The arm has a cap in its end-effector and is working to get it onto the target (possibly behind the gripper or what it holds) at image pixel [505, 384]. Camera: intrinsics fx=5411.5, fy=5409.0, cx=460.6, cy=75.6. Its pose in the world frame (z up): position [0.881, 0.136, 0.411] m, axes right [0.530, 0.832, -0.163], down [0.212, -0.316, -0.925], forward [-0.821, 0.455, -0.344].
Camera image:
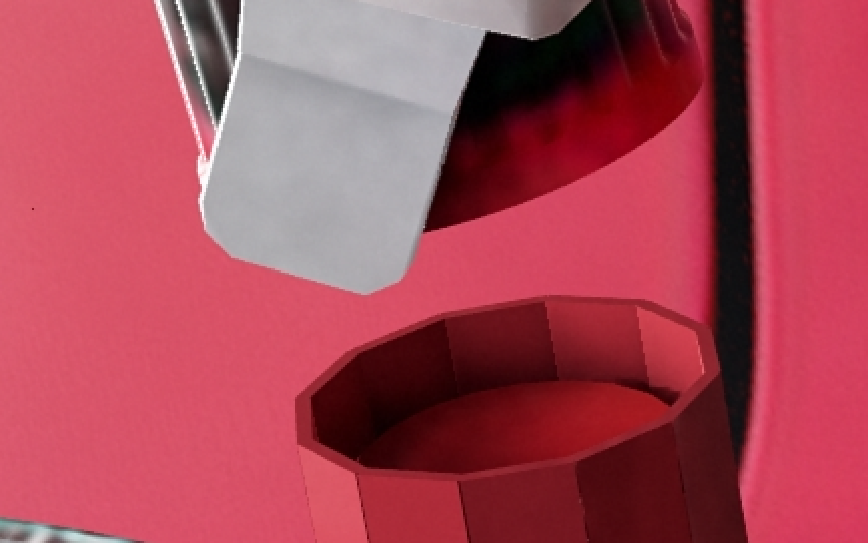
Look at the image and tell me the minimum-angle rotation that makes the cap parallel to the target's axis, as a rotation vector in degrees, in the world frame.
[-5, 5, 0]
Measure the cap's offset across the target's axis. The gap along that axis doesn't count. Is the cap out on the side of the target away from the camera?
Yes
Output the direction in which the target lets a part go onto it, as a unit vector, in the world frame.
[0.00, 0.00, -1.00]
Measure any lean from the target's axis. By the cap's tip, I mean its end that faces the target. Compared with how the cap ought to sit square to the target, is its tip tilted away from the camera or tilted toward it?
Toward it
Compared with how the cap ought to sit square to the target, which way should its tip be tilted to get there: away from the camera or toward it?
Away from the camera
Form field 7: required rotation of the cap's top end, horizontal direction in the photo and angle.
Right, 7°
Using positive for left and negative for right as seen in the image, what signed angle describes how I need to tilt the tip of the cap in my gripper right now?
7°
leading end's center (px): (457, 137)
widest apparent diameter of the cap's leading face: 512 px
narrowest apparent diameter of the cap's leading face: 161 px
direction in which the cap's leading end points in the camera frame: [0.28, 0.91, 0.30]
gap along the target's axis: 23.1 mm
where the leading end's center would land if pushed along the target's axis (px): (499, 378)
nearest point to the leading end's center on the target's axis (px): (462, 142)
